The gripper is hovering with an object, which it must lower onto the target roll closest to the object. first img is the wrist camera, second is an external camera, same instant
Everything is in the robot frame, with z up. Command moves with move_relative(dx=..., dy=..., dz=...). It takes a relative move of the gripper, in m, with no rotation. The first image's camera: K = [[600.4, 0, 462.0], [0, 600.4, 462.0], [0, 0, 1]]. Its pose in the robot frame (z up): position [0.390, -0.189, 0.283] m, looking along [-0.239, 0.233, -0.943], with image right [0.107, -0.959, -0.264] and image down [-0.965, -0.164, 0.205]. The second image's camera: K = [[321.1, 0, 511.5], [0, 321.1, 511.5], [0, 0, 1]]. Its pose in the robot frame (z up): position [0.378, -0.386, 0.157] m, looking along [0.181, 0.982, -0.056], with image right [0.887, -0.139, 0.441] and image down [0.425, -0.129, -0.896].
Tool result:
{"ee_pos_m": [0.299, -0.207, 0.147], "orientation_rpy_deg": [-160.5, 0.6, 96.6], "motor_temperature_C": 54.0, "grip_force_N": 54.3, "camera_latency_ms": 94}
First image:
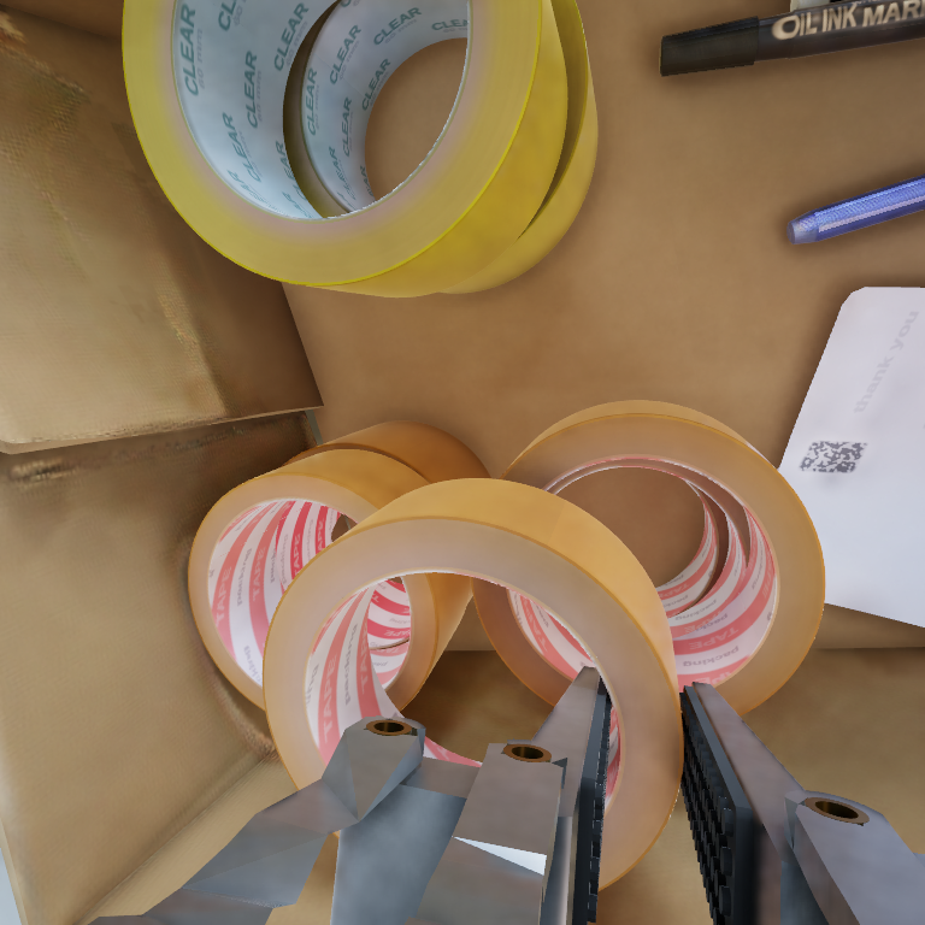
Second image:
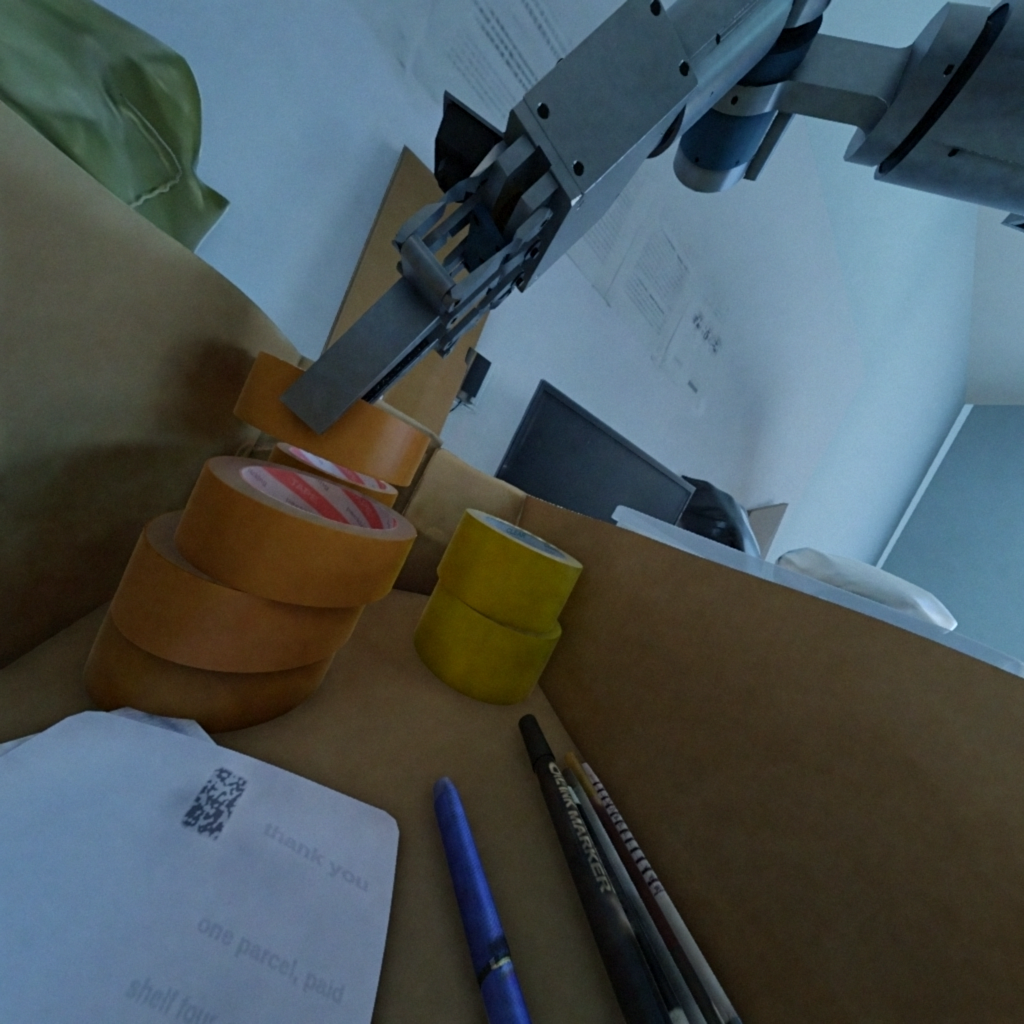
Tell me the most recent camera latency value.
94 ms
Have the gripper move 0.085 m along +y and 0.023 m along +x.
move_relative(dx=0.023, dy=0.085, dz=0.000)
